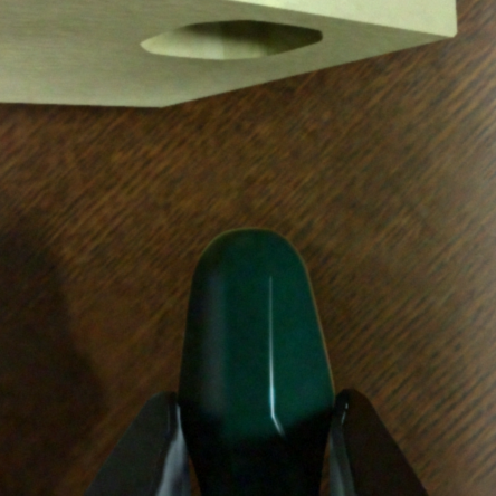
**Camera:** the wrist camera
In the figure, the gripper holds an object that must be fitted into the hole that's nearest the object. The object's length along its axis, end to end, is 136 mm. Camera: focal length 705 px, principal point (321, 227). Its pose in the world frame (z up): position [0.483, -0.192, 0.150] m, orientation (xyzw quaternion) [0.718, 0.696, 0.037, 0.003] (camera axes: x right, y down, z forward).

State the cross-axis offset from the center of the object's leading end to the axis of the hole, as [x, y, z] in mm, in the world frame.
[0.0, 0.2, 4.5]
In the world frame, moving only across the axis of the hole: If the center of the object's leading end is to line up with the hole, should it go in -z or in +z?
+z
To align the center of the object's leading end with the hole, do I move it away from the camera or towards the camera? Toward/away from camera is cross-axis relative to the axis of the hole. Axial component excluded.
towards
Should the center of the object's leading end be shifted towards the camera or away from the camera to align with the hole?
towards
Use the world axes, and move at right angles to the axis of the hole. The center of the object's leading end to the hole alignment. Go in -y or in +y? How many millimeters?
+y, 0.2 mm
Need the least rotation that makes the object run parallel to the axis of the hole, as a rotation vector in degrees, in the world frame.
[0, 4, 1]
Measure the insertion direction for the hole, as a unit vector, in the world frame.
[-1.00, -0.04, 0.00]
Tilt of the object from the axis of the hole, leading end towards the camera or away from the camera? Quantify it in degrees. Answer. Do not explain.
away, 4°
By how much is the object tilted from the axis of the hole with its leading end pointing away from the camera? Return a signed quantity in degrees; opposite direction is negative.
4
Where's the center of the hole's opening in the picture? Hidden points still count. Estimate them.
(233, 42)
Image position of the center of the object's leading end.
(247, 227)
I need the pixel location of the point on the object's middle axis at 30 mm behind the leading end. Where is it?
(260, 453)
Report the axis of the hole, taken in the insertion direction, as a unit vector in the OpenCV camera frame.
[-0.07, -1.00, -0.06]
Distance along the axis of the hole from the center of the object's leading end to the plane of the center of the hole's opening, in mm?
23.4 mm
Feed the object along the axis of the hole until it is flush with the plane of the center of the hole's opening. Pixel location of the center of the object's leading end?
(234, 49)
